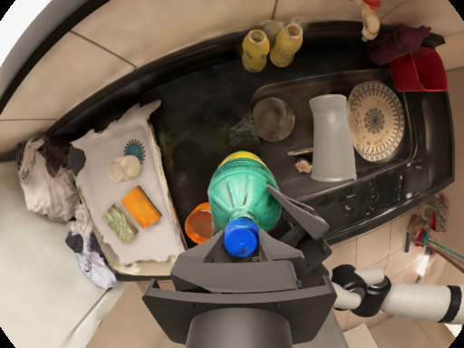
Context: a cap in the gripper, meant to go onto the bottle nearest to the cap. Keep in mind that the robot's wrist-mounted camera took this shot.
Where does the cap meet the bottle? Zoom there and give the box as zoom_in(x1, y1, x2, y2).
zoom_in(190, 190, 290, 290)
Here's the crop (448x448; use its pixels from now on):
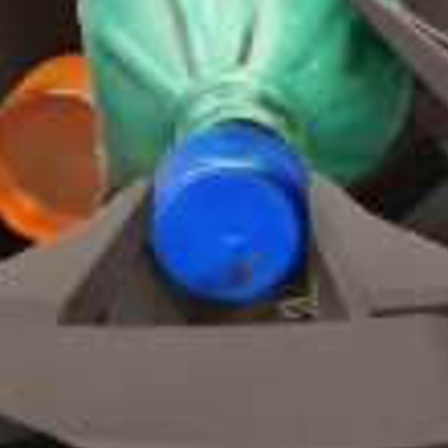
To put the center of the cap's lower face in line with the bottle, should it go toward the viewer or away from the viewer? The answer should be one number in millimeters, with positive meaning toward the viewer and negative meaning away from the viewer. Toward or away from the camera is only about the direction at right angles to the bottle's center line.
4.3
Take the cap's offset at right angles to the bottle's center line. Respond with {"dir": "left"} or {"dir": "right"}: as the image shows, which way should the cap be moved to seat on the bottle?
{"dir": "right"}
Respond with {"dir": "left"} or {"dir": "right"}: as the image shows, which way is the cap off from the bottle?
{"dir": "left"}
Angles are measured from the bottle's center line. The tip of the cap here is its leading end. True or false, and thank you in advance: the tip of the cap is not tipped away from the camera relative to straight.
False
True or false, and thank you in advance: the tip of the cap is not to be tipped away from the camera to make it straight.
True
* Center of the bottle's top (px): (240, 171)
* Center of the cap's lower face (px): (231, 194)
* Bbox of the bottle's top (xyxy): [178, 115, 301, 223]
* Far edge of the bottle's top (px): (240, 223)
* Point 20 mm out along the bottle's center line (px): (241, 216)
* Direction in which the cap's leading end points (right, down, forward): [0.06, -0.11, 0.99]
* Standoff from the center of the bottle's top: 3.1 mm
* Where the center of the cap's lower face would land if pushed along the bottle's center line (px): (231, 188)
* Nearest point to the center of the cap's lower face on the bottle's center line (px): (240, 177)
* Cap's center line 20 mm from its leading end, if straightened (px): (230, 242)
